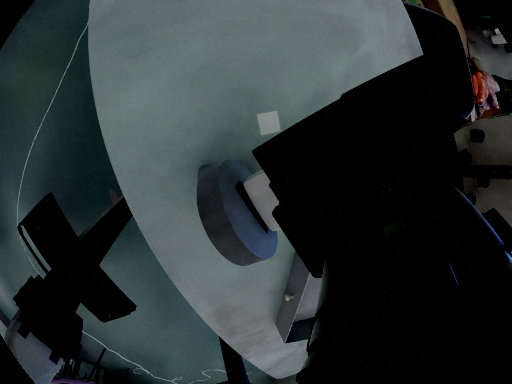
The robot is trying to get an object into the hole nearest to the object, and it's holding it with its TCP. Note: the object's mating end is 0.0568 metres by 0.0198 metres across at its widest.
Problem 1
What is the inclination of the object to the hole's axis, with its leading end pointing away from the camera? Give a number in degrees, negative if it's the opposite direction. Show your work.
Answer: If it were straight, the object would be seen about 69° from end-on
It's seen about 68° from end-on
Its tail end leans 69 - 68 = 1° towards the camera, so its leading end points away from the camera
So: 1

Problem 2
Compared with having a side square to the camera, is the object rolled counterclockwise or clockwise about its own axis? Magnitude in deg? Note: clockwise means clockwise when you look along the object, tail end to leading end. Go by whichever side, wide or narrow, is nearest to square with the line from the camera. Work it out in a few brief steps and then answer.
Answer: Across its leading end, its midline runs from (244, 182) to (270, 226)
Square to the camera, that would run from (246, 181) to (268, 229)
So it's rolled about 17° counterclockwise
So: 17° counterclockwise

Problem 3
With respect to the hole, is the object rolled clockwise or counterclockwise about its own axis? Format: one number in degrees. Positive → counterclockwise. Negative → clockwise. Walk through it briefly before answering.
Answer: Across its leading end, its midline runs from (244, 182) to (270, 226)
Matched to the hole, that would run from (243, 184) to (270, 224)
So it's rolled about 9° clockwise
So: -9
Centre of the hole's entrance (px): (253, 207)
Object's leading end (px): (257, 205)
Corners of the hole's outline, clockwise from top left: (239, 178), (268, 222), (267, 234), (234, 188)
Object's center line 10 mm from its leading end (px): (266, 201)
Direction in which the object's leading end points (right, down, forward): [-0.84, 0.41, 0.36]
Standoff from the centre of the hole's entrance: 4.3 mm
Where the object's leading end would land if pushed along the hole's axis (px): (254, 207)
